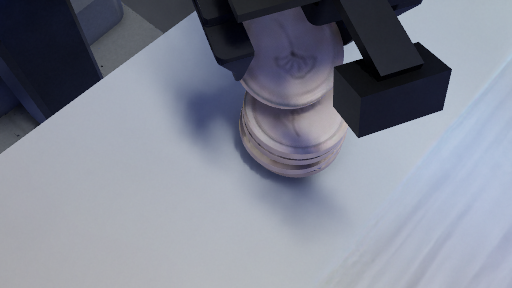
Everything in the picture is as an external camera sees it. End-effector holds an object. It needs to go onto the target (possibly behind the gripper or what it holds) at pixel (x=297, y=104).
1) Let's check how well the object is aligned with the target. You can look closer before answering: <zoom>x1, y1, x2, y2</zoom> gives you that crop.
<zoom>130, 0, 410, 280</zoom>
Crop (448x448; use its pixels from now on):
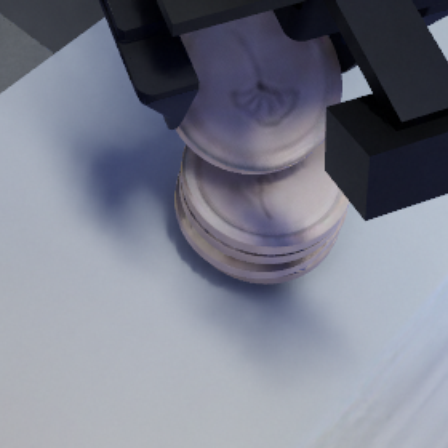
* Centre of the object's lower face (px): (250, 85)
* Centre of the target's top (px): (268, 167)
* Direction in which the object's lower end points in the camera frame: [-0.17, 0.06, 0.98]
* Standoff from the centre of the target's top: 23.9 mm
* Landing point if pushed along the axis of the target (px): (245, 115)
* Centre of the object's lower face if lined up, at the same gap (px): (275, 139)

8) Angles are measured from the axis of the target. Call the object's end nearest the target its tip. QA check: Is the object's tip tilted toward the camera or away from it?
The tip is tilted 20° away from the camera.

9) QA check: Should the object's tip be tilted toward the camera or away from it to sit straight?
The tip should be tilted 20° toward the camera.

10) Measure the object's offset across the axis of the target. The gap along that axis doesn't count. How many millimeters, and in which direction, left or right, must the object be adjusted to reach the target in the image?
15.6 mm, right

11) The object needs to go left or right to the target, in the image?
Right

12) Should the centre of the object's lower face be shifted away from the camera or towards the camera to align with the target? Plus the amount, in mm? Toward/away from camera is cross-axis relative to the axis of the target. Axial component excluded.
Towards, 24.9 mm

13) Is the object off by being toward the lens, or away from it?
Away from the lens, 24.9 mm.
